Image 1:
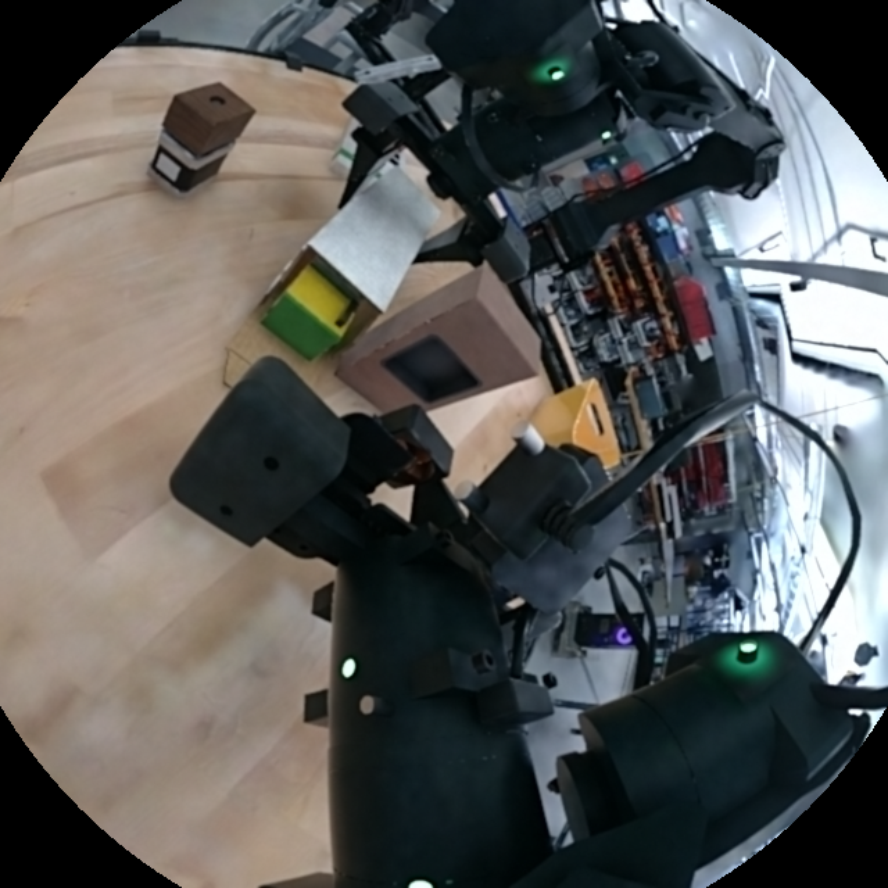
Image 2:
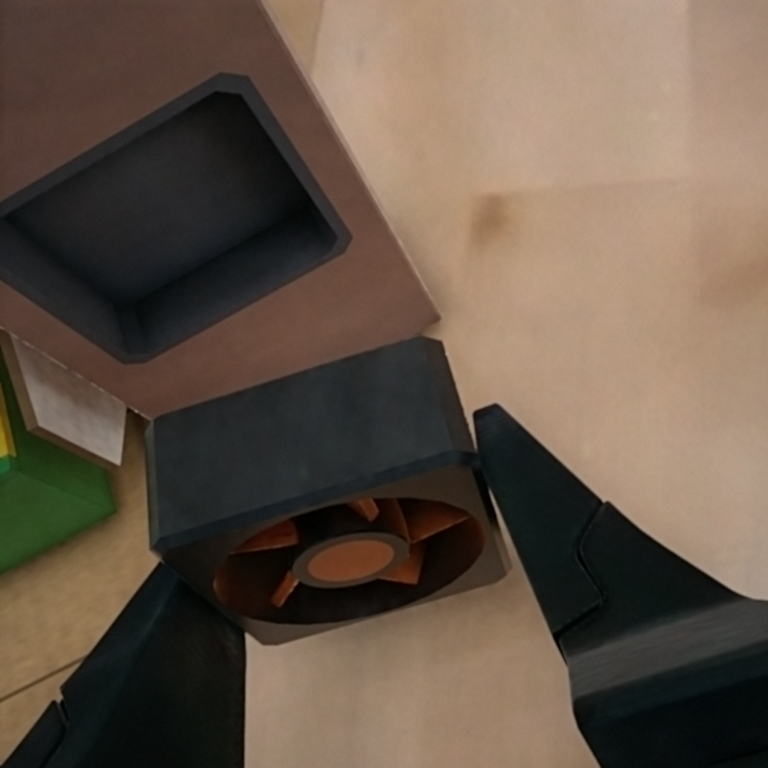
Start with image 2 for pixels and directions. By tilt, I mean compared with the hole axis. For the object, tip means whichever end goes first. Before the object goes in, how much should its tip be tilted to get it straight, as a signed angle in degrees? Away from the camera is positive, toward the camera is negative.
-7°

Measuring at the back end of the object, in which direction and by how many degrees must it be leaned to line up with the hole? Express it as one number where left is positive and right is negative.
-10°

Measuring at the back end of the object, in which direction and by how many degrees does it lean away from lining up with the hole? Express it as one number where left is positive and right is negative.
+10°

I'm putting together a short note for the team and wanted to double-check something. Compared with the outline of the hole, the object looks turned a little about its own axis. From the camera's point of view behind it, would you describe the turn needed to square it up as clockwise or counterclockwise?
Counterclockwise

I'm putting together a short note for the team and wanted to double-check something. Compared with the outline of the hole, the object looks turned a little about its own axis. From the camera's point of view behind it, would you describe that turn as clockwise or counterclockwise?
Clockwise

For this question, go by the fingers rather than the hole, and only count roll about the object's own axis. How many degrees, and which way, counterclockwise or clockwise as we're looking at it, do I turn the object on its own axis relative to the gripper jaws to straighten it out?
10 degrees counterclockwise

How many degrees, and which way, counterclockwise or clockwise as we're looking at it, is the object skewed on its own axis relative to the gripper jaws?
10 degrees clockwise

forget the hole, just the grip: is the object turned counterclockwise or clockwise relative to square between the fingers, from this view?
clockwise

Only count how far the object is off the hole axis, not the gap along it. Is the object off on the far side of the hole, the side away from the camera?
Yes

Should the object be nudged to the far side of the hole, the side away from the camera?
No

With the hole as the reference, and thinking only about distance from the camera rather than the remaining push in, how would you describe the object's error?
Further from the camera than the target

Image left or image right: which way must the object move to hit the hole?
Image left
